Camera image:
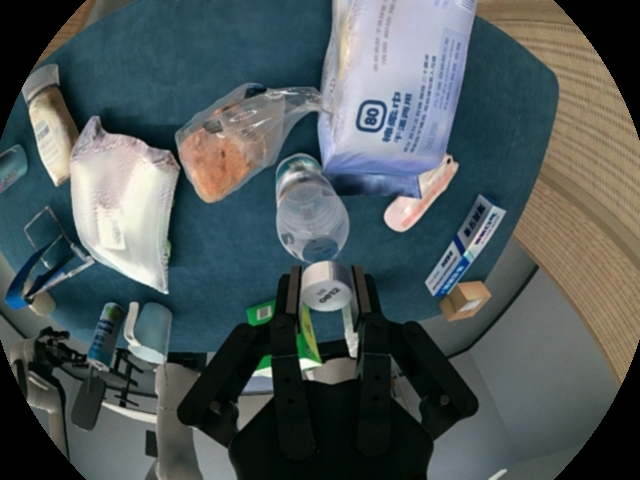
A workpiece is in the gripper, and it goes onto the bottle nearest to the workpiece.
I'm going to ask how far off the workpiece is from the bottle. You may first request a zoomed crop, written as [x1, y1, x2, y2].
[270, 210, 370, 310]
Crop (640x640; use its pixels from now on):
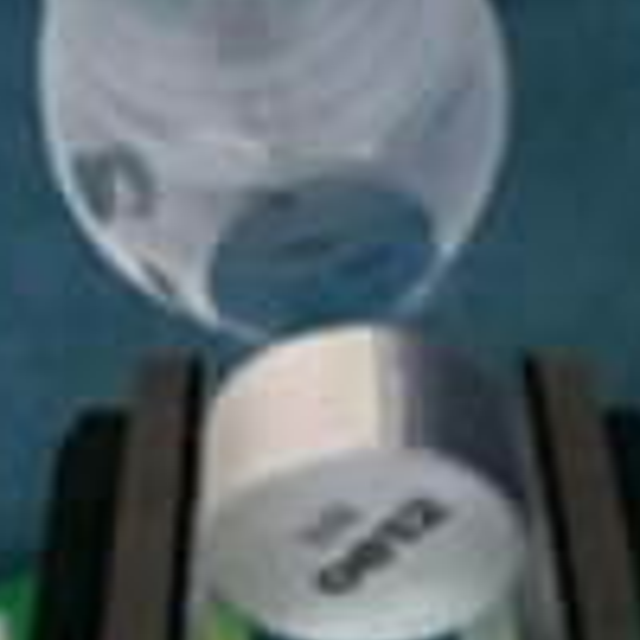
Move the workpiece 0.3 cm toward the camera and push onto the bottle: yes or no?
No. Swing the workpiece's tail end 10° right and 3° away from the camera, pivoting on its leading end. Then make that move, and guide it straight on.
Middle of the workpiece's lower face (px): (361, 432)
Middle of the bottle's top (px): (350, 354)
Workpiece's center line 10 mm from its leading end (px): (364, 511)
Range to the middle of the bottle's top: 14.8 cm
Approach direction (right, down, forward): [-0.18, -0.61, 0.77]
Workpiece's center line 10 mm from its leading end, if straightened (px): (383, 510)
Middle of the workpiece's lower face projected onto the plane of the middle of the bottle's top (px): (346, 378)
